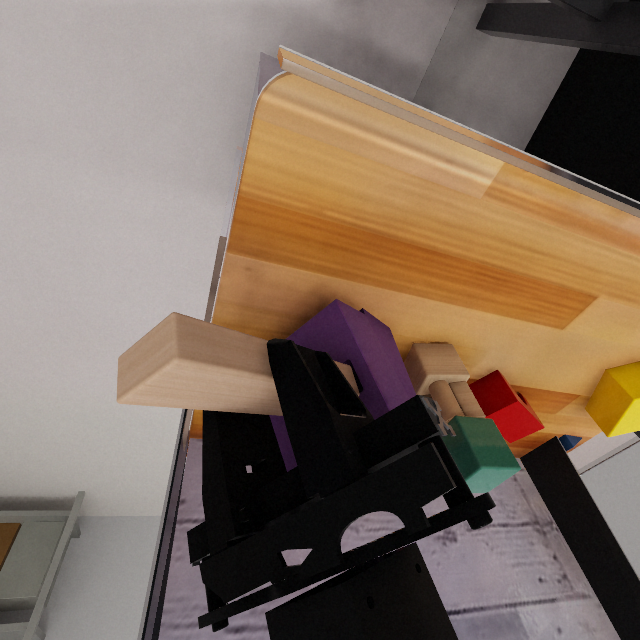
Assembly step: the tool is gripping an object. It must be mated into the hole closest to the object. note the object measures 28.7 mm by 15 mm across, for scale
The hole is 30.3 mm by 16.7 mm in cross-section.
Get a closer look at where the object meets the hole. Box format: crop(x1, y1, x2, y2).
crop(120, 220, 410, 510)
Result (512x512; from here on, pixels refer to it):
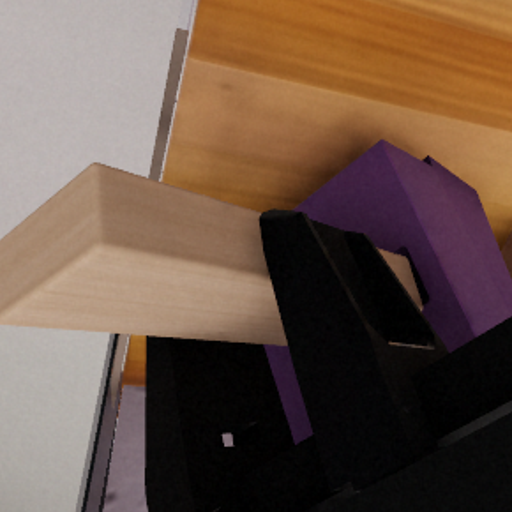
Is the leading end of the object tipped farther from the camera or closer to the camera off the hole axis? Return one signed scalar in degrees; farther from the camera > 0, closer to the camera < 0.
-0.1
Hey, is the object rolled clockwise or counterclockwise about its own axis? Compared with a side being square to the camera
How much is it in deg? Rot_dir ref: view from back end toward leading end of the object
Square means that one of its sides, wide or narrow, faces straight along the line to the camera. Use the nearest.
30.3 deg counterclockwise
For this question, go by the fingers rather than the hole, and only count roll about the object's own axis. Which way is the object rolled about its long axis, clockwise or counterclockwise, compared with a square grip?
Clockwise
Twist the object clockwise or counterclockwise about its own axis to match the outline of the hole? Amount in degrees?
6.8 deg counterclockwise
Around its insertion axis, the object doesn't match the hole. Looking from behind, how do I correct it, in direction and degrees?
Counter-clockwise by 6.8°
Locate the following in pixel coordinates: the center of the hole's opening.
(373, 300)
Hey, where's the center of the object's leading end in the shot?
(372, 304)
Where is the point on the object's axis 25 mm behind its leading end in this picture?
(311, 293)
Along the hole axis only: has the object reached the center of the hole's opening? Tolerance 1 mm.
Yes
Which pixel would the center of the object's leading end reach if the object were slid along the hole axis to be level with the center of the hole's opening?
(374, 304)
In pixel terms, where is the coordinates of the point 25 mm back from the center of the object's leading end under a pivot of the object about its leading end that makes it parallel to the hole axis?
(311, 293)
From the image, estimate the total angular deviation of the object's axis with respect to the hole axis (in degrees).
0.4
